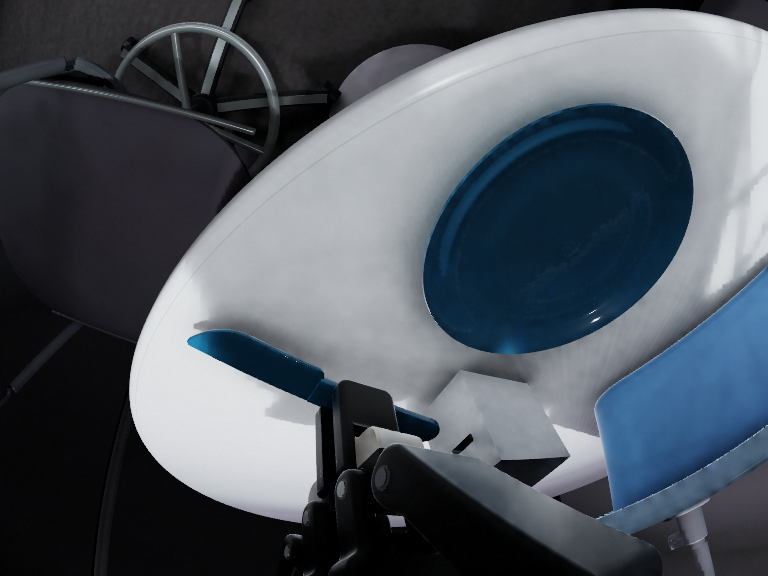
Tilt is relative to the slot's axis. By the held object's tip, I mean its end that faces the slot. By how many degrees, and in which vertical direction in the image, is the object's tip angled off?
11.1° down
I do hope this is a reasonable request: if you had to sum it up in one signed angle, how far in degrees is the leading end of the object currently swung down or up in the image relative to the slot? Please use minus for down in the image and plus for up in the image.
-11.1°
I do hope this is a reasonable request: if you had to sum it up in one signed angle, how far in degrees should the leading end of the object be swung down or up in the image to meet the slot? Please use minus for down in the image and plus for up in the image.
+11.1°
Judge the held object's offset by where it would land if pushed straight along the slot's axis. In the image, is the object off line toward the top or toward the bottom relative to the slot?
Toward the top
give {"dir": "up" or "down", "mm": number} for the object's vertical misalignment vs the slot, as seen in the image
{"dir": "up", "mm": 4.2}
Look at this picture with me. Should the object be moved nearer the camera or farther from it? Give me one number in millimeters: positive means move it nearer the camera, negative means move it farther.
+6.1 mm
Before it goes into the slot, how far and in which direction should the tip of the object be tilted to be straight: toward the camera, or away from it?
2.7° away from the camera
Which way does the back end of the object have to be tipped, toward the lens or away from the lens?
Toward the lens
